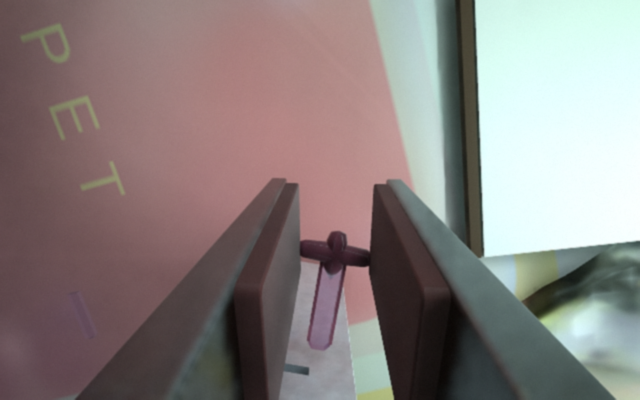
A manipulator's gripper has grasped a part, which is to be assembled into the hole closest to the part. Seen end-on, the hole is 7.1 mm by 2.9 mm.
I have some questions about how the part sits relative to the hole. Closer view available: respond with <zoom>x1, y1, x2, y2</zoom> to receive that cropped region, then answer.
<zoom>200, 210, 390, 400</zoom>
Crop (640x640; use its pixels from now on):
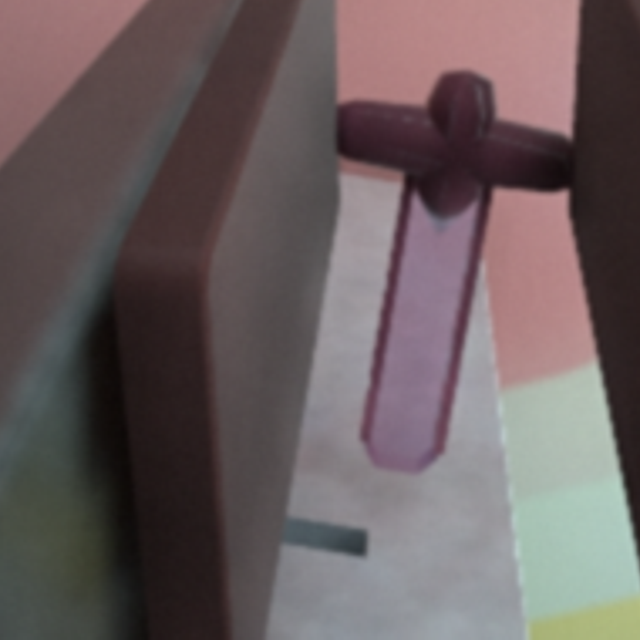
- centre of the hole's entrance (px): (319, 535)
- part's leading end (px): (397, 463)
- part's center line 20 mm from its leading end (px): (441, 217)
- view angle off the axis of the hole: 53 deg
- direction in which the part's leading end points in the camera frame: [-0.16, 0.97, 0.16]
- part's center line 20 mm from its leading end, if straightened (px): (444, 217)
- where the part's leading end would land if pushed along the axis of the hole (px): (387, 515)
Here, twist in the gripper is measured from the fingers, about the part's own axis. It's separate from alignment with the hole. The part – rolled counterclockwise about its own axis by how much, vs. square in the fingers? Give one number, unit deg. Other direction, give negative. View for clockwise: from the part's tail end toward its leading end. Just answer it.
1
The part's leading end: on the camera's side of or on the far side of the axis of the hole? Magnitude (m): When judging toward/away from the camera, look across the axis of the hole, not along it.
0.0038 m to the far side
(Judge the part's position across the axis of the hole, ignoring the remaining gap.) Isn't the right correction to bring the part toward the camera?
Yes
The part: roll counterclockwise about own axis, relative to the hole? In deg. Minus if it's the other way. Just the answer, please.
0
